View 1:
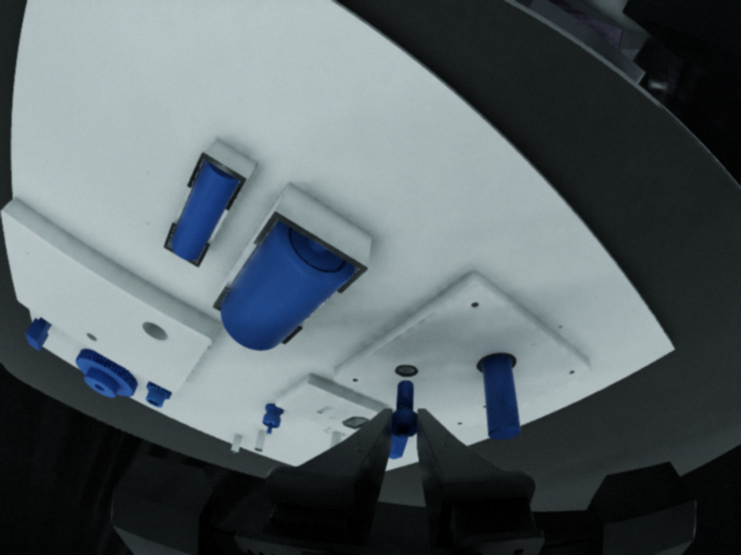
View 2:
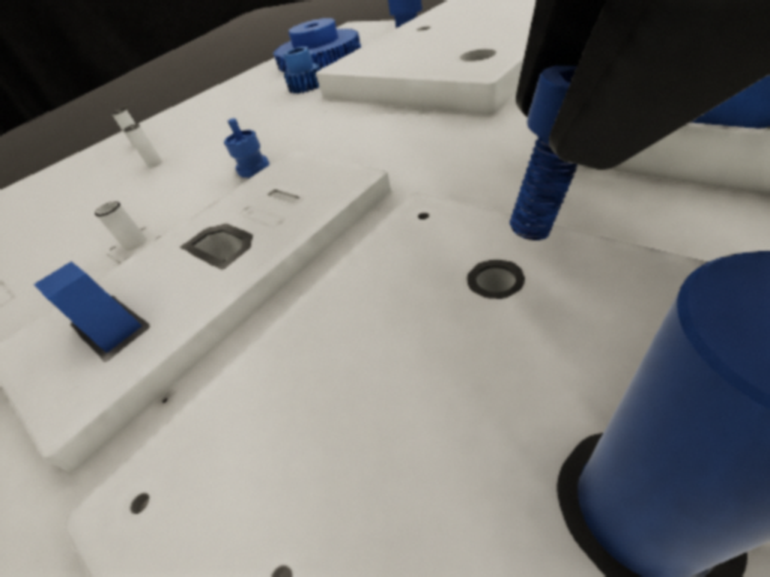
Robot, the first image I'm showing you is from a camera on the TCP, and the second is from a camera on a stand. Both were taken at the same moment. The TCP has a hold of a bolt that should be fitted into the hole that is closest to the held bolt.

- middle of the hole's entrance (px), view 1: [406, 371]
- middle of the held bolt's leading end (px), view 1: [405, 385]
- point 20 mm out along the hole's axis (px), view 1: [405, 403]
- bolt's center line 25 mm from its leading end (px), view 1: [404, 424]
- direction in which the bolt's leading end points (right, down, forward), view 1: [0.08, -0.53, 0.84]
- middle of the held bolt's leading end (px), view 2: [528, 228]
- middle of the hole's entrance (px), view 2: [495, 278]
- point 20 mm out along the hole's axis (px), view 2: [497, 205]
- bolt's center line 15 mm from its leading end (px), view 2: [554, 160]
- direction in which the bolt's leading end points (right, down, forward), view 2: [-0.04, 0.70, 0.71]
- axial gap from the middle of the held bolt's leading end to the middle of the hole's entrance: 13 mm
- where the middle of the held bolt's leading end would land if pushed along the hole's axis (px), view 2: [524, 272]
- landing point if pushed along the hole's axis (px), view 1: [406, 364]
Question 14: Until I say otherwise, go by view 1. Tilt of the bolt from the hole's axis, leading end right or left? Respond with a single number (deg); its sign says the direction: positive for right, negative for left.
-1
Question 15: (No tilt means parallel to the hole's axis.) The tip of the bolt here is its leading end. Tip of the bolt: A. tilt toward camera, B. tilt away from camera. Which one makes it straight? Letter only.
A
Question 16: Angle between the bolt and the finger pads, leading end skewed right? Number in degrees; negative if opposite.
0
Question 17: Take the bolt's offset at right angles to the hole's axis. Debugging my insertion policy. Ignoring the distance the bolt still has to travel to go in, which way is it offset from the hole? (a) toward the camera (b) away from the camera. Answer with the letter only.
a
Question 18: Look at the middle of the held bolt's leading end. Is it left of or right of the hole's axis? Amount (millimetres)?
0 mm
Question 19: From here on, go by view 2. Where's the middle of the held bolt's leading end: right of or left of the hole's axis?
right
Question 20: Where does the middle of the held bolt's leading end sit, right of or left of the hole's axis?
right
